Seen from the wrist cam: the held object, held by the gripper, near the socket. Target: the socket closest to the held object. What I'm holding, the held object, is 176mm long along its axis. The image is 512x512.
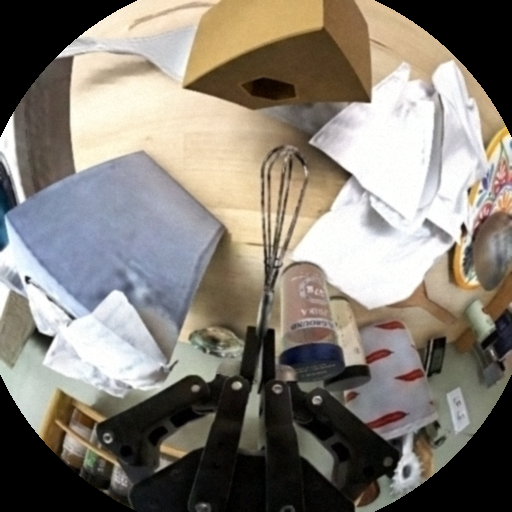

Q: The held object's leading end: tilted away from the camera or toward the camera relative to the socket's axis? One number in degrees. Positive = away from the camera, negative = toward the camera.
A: -6

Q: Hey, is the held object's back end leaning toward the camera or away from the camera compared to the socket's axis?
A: away

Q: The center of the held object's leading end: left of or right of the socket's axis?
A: right

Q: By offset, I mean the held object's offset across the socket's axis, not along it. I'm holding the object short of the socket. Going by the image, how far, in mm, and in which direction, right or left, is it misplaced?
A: 9.8 mm, right

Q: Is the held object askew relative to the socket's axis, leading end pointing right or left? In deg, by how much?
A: left, 1 degree

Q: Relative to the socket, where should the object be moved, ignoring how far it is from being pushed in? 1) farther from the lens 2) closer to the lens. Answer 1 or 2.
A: 1

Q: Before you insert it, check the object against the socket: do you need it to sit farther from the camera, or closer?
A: Farther

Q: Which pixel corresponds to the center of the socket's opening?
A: (269, 90)

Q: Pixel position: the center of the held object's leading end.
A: (289, 145)

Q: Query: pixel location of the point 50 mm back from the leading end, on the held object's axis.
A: (272, 265)

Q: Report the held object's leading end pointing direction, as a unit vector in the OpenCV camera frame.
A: [0.10, -0.87, -0.49]

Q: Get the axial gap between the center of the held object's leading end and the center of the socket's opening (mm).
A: 23.8 mm

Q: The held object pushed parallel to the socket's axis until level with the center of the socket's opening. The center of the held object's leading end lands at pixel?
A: (296, 88)

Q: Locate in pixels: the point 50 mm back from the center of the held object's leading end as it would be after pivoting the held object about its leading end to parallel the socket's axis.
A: (271, 271)
